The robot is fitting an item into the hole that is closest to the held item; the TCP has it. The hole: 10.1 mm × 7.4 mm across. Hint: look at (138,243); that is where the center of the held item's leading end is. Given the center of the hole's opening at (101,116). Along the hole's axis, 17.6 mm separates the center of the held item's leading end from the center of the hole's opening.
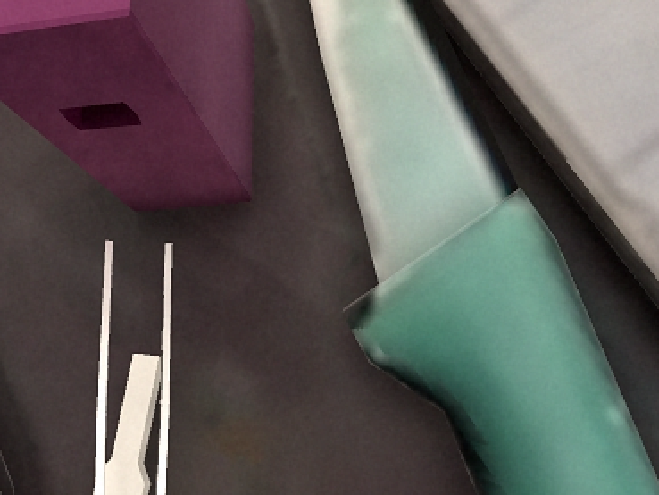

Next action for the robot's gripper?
Tilt the item's back end 14 degrees further from the camera, pivoting on its leading end. Turn it 20 degrees anticlockwise, as seen from its back end. Shift the item 5.8 mm to the left. Then slide it straight in.
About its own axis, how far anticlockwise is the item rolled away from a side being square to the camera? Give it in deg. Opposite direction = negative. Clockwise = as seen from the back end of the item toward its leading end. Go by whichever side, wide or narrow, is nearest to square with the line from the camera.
0
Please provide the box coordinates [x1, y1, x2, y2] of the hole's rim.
[55, 101, 144, 130]
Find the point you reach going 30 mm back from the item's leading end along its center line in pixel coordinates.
(131,468)
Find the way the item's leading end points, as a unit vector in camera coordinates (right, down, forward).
[0.01, -0.92, 0.38]
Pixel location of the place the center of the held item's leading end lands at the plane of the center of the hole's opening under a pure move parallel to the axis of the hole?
(143,120)
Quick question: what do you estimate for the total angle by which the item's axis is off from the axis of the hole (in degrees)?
14 degrees
